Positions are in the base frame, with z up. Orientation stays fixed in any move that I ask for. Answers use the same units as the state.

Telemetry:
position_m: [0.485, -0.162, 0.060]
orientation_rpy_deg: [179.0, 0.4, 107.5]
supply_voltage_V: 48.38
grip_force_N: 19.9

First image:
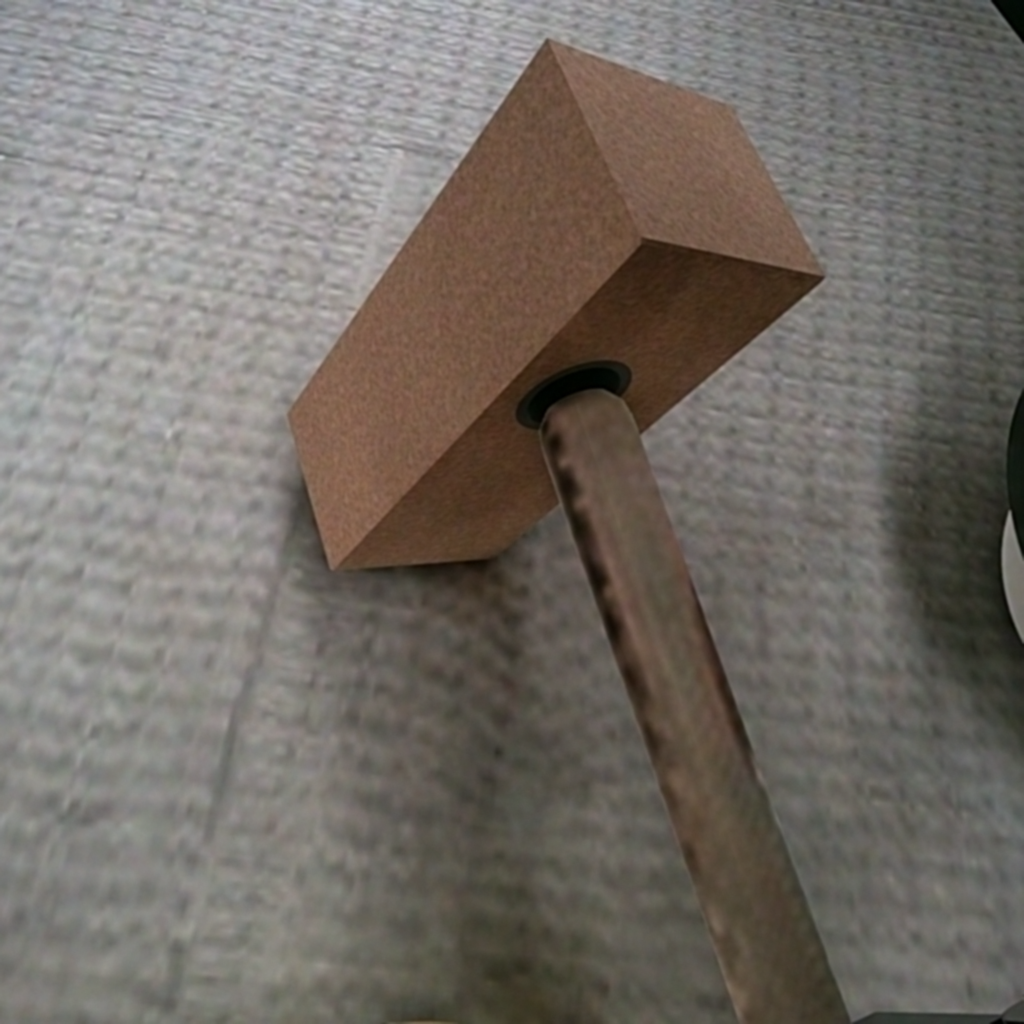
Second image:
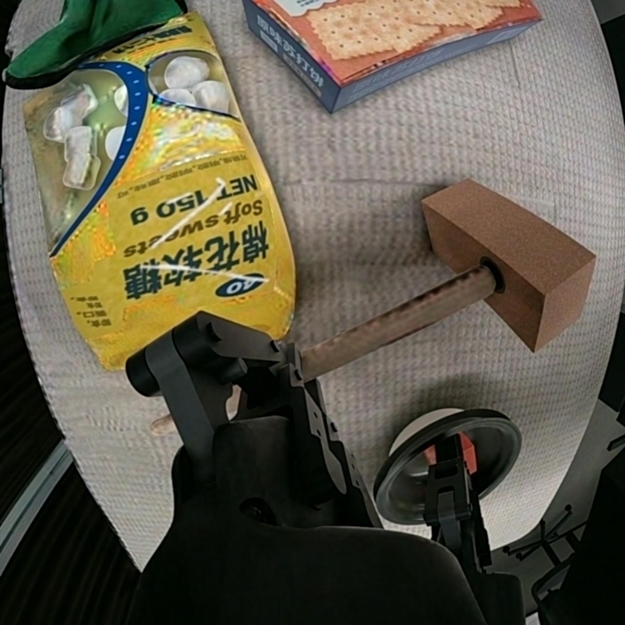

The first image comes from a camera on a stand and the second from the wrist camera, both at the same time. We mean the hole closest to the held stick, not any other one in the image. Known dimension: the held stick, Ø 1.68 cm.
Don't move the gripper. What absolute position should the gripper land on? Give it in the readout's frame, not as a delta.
[0.485, -0.162, 0.060]
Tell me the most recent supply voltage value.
48.38 V
